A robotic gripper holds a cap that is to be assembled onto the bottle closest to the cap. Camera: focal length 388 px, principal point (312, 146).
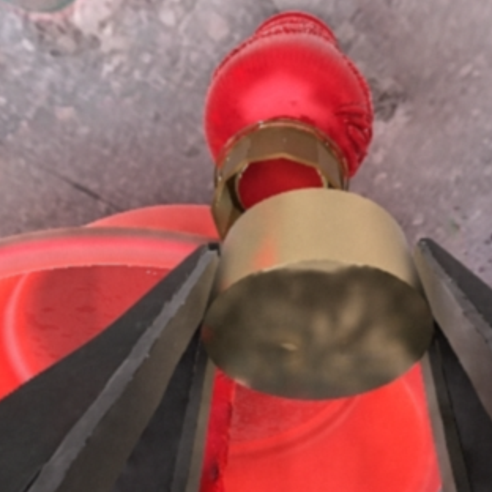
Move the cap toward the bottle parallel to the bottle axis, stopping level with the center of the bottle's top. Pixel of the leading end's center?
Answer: (313, 212)
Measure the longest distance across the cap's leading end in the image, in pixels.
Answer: 185
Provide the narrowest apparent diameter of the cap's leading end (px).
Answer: 132
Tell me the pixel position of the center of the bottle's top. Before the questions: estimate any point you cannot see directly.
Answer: (279, 214)
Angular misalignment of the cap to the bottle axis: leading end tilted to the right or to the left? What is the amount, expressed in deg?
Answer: 0 deg
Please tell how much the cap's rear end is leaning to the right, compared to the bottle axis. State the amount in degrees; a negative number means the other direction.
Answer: 0
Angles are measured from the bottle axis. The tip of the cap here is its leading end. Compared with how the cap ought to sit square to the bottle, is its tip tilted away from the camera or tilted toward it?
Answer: Toward it
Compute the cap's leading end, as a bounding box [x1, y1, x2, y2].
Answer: [222, 186, 407, 319]
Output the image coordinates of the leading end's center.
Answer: (315, 260)
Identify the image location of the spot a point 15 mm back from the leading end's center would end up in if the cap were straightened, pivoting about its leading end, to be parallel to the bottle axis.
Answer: (316, 306)
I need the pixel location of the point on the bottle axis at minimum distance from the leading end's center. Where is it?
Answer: (274, 262)
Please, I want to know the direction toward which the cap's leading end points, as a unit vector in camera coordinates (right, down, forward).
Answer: [-0.02, -0.51, 0.86]
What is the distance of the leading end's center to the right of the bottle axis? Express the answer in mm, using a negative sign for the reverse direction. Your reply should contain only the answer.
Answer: +10.6
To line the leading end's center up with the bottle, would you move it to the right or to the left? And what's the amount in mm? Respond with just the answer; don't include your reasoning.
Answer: 10.6 mm left
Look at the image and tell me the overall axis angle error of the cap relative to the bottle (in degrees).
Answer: 7
